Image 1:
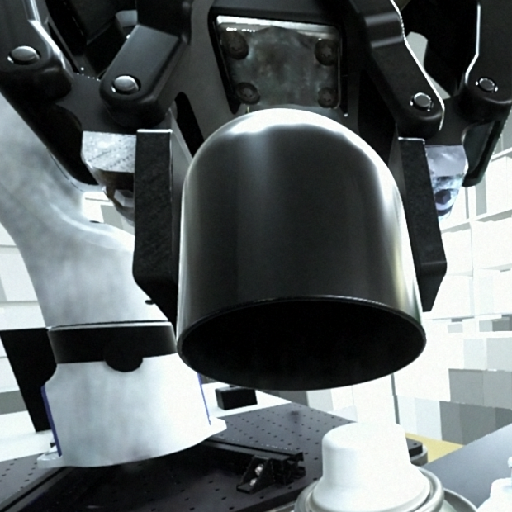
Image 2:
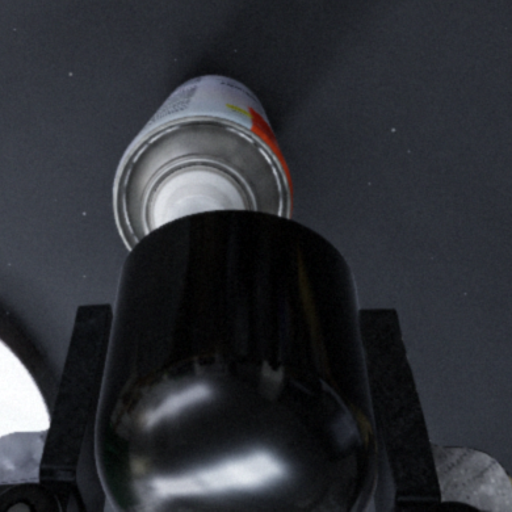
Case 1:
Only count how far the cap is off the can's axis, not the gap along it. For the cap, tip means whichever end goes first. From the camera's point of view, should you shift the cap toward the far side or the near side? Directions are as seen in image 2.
The near side

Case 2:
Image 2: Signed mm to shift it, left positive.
9.7 mm

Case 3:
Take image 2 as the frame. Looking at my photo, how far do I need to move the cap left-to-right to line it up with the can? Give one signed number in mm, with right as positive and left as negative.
-9.7 mm

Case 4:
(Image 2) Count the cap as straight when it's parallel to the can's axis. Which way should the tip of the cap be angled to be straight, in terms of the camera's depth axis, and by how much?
Away from the camera, 26°
